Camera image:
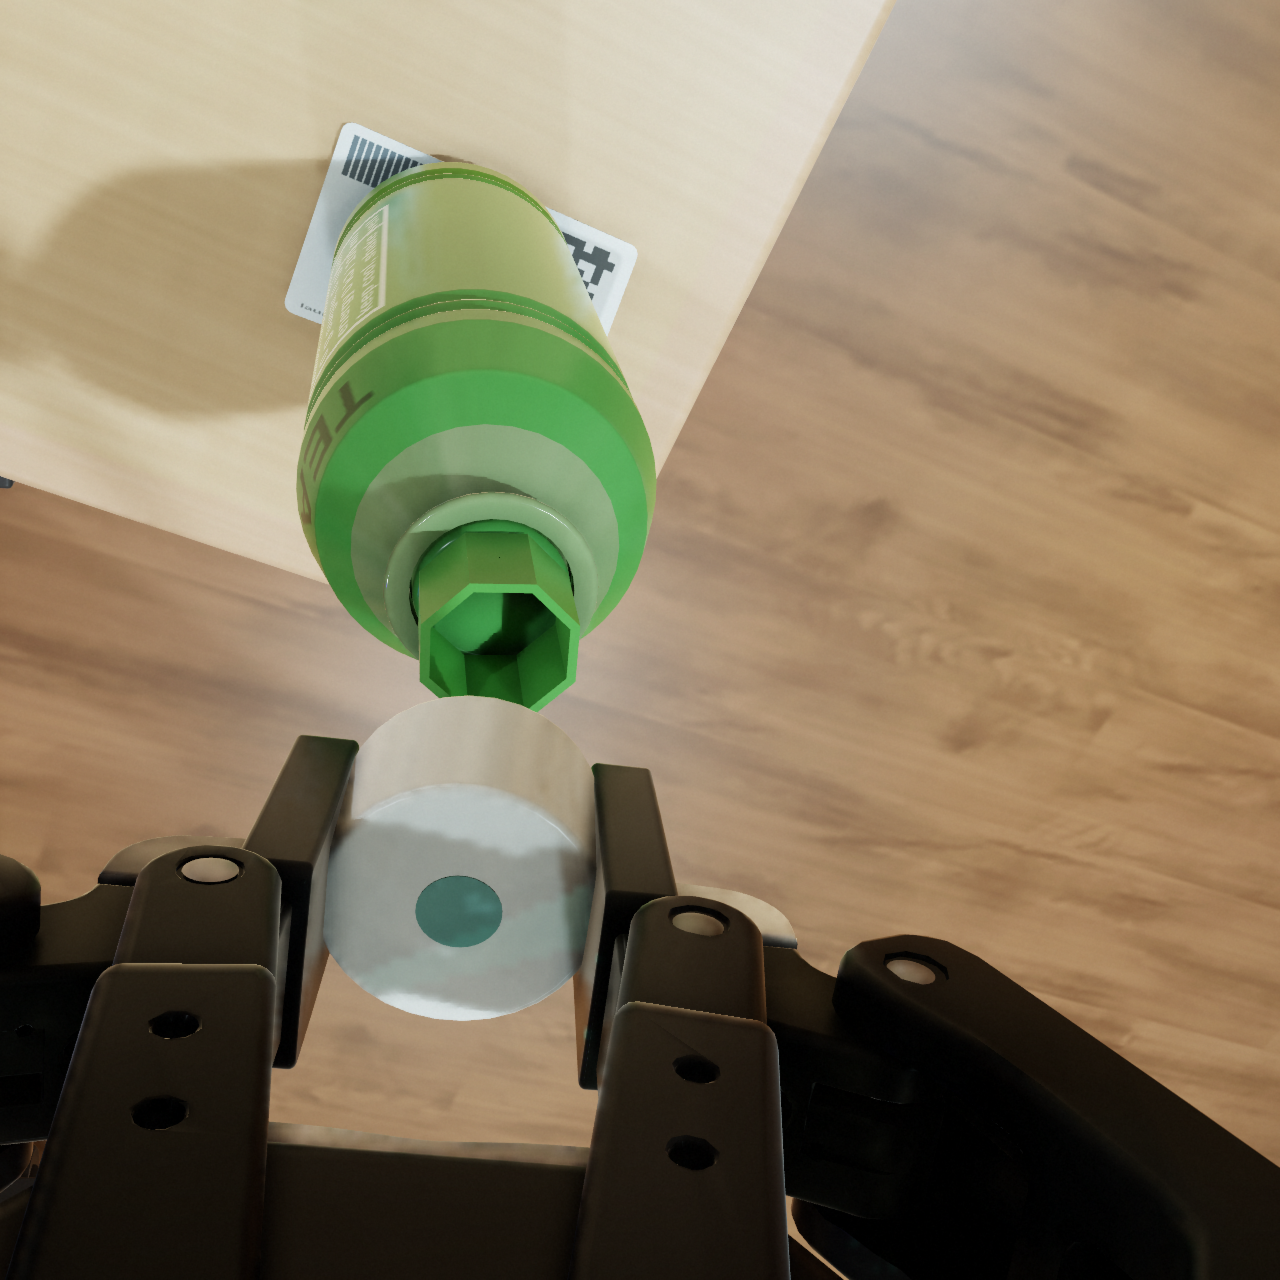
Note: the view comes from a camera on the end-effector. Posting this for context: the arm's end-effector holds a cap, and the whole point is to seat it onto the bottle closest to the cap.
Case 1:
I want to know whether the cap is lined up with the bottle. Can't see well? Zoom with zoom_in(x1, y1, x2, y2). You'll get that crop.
zoom_in(70, 310, 750, 990)
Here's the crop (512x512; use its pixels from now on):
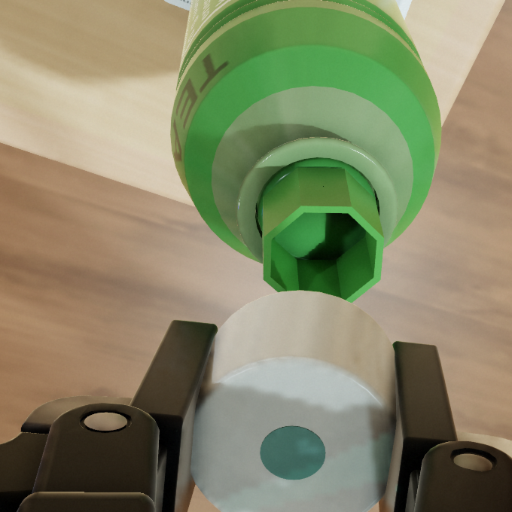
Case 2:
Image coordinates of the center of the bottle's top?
[323, 259]
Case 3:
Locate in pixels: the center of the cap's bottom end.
[303, 373]
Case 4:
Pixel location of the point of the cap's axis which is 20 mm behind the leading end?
[293, 450]
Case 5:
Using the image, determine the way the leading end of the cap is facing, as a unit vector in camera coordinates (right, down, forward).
[-0.05, -0.42, 0.91]
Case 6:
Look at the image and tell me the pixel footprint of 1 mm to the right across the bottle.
5.2
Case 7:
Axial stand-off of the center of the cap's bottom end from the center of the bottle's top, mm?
41.0 mm
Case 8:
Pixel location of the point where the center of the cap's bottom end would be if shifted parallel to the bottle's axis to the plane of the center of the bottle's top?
[293, 243]
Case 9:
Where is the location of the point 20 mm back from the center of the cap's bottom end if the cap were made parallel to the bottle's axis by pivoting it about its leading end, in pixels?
[309, 459]
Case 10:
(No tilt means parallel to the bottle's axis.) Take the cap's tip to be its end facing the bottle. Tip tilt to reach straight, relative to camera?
5° toward the camera.
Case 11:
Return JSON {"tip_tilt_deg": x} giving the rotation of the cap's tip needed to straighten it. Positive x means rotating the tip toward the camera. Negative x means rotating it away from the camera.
{"tip_tilt_deg": 5}
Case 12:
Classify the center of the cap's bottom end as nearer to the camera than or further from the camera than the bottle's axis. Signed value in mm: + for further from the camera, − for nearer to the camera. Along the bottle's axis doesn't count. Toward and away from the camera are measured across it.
-4.0
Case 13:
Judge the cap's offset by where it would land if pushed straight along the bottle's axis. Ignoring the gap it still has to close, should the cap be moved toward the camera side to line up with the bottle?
No
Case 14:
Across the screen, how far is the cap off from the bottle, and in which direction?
5.5 mm to the left
